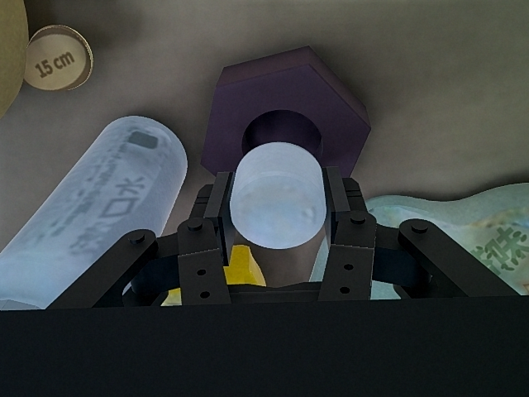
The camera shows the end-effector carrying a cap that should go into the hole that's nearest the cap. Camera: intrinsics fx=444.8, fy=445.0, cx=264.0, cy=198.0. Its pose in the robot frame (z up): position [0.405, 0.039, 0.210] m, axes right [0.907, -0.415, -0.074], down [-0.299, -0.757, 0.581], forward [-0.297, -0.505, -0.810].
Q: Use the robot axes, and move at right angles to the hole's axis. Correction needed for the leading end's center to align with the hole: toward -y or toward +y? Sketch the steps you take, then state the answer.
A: Move to the right ≈ 0.1 mm, along [0.89, -0.46, 0.00]
Move away from the viewer ≈ -1.8 mm, along [-0.46, -0.89, 0.00]
y: 0.1 × -0.46 + -1.8 × -0.89 = 1.6 mm
=> +y

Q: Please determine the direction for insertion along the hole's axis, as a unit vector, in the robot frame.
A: [0.00, 0.00, -1.00]

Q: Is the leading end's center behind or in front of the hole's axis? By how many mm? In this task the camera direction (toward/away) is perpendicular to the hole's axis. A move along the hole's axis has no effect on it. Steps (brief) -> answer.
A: Leading end at (279, 179), hole at (282, 147)
Gap along the axis ≈ 24.8 mm
Pushed straight in, it lands at (281, 150)
Its miss has a component of 3.3 px away from the viewer
Scale that way ≈ 1.85 px/mm
Offset = 3.3 / 1.85 = 1.8 mm
=> behind, 1.8 mm

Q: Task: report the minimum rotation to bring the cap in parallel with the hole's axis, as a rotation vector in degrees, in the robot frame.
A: [0, -1, 0]

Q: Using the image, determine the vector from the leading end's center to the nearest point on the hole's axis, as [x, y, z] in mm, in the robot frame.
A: [0.9, 1.5, 0.0]

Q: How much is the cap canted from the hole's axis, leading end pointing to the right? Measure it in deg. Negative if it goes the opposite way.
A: -1

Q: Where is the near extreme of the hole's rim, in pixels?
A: (285, 109)

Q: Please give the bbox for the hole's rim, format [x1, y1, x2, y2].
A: [241, 109, 322, 181]

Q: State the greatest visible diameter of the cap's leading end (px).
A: 87 px

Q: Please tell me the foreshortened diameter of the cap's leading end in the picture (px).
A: 73 px

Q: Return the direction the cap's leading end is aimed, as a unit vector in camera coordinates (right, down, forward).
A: [0.06, -0.58, 0.81]

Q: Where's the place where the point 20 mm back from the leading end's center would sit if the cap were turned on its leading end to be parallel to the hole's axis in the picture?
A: (276, 207)
